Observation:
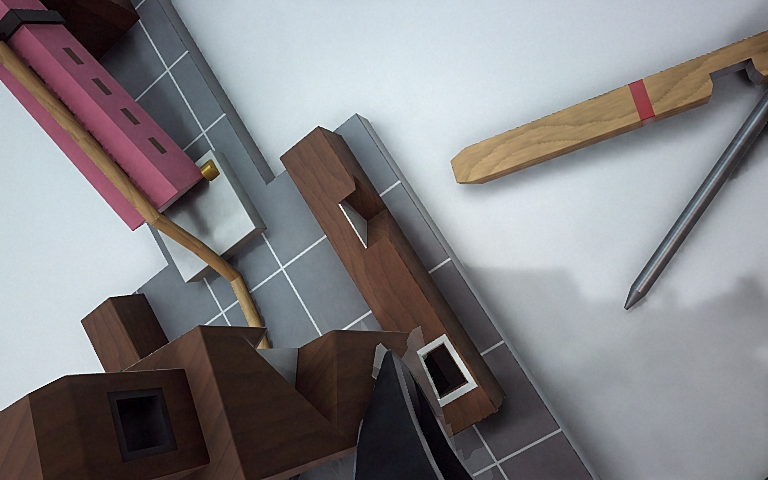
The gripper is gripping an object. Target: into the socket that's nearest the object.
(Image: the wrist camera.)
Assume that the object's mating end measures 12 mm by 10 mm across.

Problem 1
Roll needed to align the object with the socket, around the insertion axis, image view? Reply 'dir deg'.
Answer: ccw 5
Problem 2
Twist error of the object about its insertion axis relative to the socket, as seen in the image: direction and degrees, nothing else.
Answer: clockwise 5°
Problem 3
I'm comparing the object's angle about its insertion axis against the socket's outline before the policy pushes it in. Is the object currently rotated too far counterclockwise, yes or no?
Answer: No.
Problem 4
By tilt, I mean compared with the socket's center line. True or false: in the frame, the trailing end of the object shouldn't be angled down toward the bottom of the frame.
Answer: False
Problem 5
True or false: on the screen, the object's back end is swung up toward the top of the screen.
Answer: True
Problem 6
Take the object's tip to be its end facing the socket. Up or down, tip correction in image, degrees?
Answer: Up 9°
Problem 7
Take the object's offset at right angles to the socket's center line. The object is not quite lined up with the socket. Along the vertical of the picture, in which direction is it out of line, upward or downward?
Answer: Upward
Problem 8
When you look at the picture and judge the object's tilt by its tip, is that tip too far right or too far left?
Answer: The tip is too far right.
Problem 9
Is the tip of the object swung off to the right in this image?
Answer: Yes.
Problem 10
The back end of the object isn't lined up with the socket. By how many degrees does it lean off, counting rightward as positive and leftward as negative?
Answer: -5°
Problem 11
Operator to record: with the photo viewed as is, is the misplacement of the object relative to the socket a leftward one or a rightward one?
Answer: Rightward
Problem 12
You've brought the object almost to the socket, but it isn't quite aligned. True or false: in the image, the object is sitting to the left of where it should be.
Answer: False
